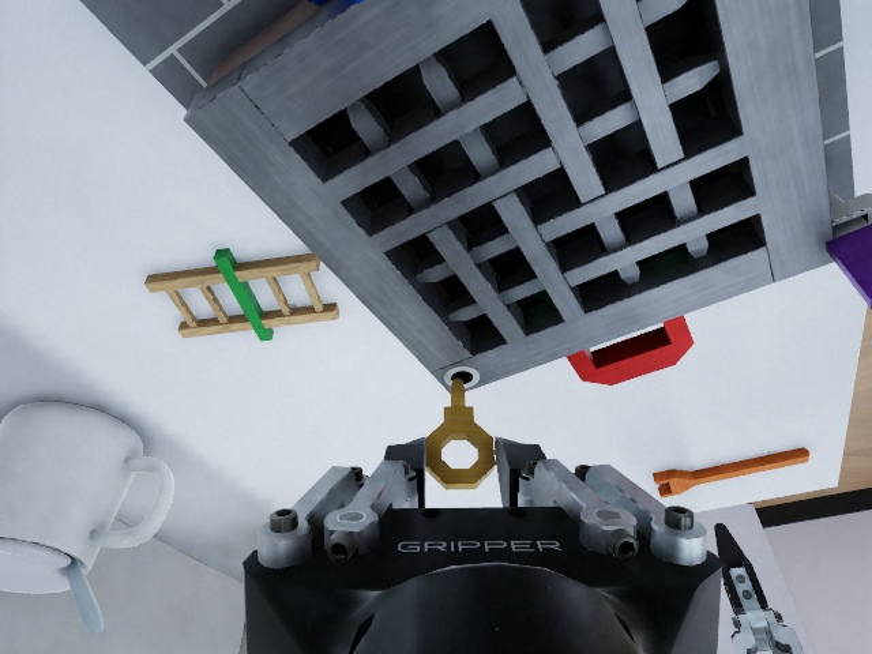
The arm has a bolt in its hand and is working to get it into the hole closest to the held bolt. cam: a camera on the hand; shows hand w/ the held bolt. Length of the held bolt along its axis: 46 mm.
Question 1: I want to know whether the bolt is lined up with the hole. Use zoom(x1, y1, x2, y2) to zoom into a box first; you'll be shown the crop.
zoom(390, 300, 530, 440)
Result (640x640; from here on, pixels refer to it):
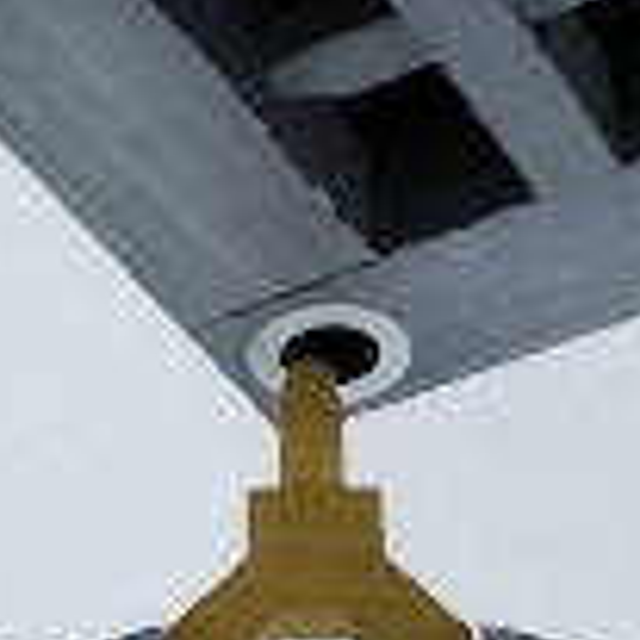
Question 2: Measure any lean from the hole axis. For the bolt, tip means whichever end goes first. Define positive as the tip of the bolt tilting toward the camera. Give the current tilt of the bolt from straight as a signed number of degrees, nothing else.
8
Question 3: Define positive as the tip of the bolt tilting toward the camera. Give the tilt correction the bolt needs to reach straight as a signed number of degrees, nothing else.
-8
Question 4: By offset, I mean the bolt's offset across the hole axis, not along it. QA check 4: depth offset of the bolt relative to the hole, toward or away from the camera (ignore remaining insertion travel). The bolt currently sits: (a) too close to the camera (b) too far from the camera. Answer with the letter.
a
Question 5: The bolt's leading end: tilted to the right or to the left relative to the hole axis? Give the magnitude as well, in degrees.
right, 1°
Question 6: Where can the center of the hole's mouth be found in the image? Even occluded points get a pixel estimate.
(329, 355)
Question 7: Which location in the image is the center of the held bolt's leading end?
(309, 366)
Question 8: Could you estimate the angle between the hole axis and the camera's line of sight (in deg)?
53°
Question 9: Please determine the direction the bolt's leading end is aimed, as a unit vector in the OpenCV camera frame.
[-0.01, -0.82, 0.57]
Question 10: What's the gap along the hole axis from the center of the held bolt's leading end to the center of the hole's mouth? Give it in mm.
3 mm
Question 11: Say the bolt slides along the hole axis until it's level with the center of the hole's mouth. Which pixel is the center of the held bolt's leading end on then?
(307, 338)
